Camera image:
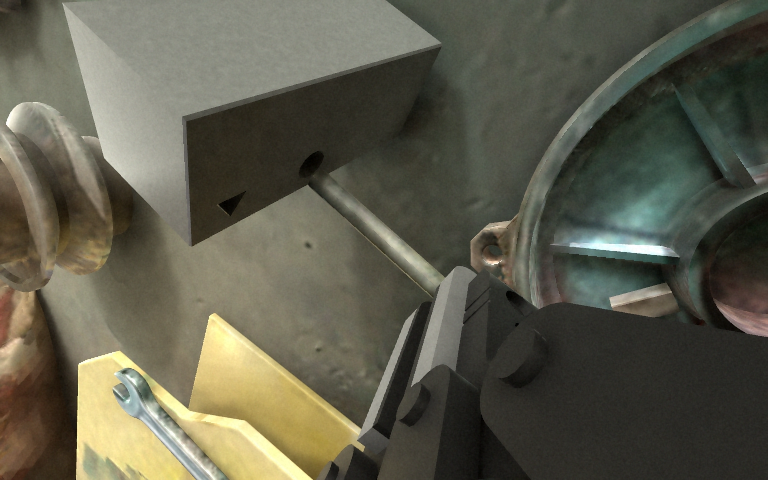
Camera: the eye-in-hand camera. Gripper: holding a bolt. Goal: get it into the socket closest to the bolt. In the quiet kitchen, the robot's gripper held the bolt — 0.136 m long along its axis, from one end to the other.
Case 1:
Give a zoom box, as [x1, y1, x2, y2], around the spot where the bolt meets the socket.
[260, 140, 420, 300]
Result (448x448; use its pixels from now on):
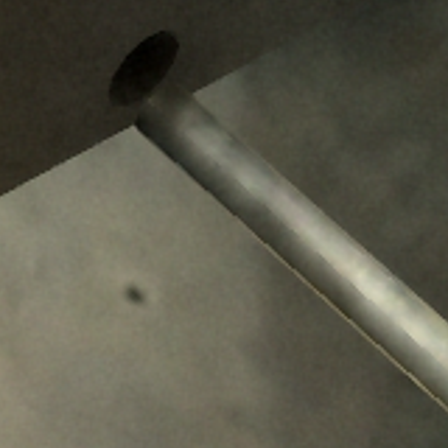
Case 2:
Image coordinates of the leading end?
x=157, y=107
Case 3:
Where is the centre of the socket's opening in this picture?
x=144, y=69
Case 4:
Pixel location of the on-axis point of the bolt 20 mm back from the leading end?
x=316, y=249
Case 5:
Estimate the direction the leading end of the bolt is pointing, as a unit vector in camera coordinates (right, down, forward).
[-0.74, -0.66, 0.14]
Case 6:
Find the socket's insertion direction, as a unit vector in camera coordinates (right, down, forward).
[-0.73, -0.66, 0.16]
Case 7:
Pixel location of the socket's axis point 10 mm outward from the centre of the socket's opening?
x=225, y=142
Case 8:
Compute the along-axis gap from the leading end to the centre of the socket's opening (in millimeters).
1
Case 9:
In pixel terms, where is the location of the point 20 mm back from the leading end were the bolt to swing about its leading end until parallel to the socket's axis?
x=314, y=250
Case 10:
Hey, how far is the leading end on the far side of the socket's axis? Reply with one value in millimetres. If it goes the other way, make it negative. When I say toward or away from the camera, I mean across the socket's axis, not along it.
5
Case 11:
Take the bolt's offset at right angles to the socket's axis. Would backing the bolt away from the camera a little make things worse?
Yes
